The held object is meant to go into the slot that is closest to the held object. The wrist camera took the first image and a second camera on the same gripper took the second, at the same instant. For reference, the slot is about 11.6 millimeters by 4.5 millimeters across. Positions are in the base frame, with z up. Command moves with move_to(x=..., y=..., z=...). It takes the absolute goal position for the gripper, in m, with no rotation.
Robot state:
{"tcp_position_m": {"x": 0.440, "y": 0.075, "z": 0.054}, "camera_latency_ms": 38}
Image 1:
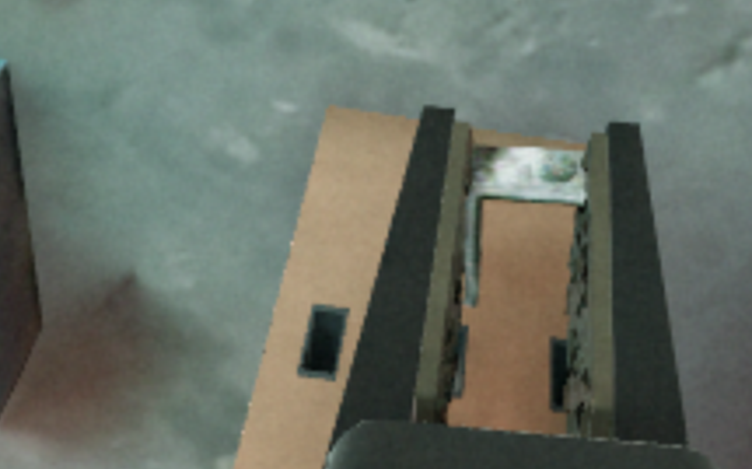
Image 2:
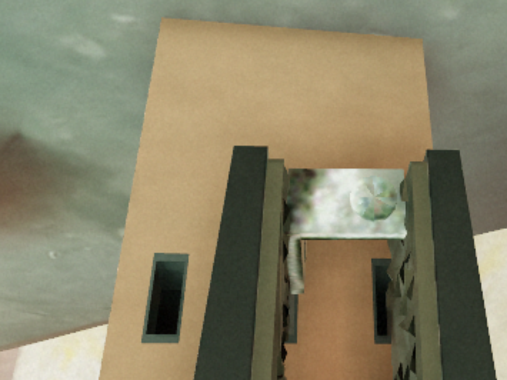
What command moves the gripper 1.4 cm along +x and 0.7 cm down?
move_to(x=0.454, y=0.075, z=0.047)
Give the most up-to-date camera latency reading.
38 ms
